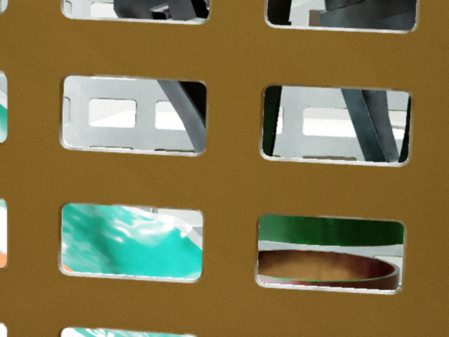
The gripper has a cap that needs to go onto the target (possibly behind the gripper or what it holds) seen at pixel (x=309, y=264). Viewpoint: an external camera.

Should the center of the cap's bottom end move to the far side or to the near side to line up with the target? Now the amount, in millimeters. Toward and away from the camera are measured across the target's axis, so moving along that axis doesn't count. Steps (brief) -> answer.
Bottom at [320, 232], target at [309, 264]
Gap along the axis ≈ 10.6 mm
Pushed straight on, it lands at [318, 263]
Its miss has a component of 0.9 px to the far side
Scale that way ≈ 0.53 px/mm
Offset = 0.9 / 0.53 = 1.7 mm
Answer: Near side, 1.7 mm
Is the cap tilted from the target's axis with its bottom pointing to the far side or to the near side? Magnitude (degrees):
Near side, 1 deg
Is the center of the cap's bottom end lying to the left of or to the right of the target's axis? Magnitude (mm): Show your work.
Bottom at [320, 232], target at [309, 264]
Gap along the axis ≈ 10.6 mm
Pushed straight on, it lands at [318, 263]
Its miss has a component of 9.3 px right
Scale that way ≈ 3.05 px/mm
Offset = 9.3 / 3.05 = 3.0 mm
Answer: Right, 3.0 mm
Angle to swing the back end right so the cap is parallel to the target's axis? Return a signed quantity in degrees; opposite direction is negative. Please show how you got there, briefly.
Bottom at [320, 232]
10 mm back along its center line: [321, 201]
If it were straight, that would be at [321, 201]
The difference has a component of 0.2 px left
At about 3.06 px/mm, that's 0.2 / 3.06 = 0.1 mm
Its back end leans asin(0.1 / 10) = 1° that way, so its bottom points right
Answer: 1
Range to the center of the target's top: 41.8 cm
